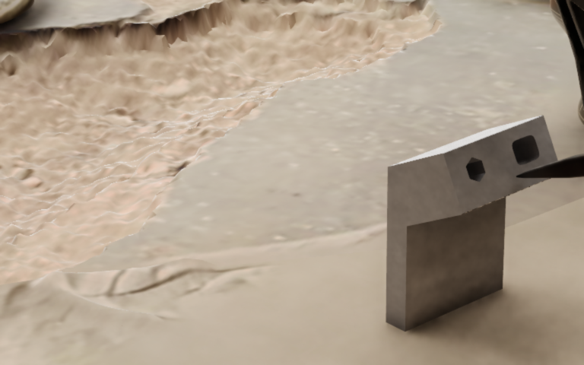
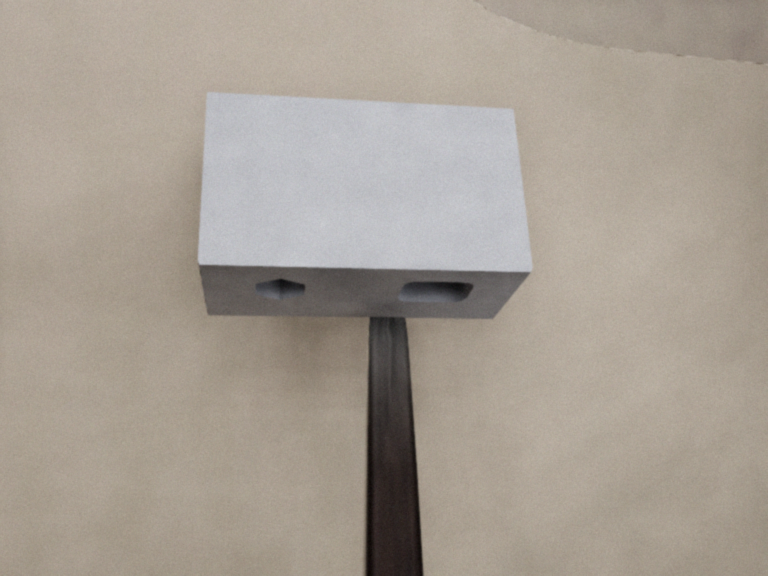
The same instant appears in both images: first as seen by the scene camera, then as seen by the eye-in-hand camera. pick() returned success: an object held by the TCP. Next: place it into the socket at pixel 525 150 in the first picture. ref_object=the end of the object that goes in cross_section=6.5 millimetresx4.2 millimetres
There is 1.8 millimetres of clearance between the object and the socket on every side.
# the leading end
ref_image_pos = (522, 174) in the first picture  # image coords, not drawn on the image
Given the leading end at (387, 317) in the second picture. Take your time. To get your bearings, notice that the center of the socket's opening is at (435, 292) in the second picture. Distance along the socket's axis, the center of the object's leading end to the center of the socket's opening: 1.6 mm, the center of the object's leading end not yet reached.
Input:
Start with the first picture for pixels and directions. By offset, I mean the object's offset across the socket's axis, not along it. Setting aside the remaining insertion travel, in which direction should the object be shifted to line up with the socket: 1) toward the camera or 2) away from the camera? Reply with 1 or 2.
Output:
2
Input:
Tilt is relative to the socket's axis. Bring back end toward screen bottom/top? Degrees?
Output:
Toward screen top, 3°
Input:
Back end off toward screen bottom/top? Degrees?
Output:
Toward screen bottom, 3°
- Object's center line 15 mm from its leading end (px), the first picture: (556, 169)
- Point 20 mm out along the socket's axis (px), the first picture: (571, 139)
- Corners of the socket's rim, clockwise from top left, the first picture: (510, 142), (533, 133), (540, 157), (518, 166)
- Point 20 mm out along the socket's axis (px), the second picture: (445, 433)
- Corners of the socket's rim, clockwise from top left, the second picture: (405, 281), (476, 282), (463, 302), (395, 301)
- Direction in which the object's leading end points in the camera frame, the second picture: [-0.02, -0.94, 0.33]
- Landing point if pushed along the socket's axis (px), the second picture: (387, 307)
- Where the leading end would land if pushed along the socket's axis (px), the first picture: (518, 175)
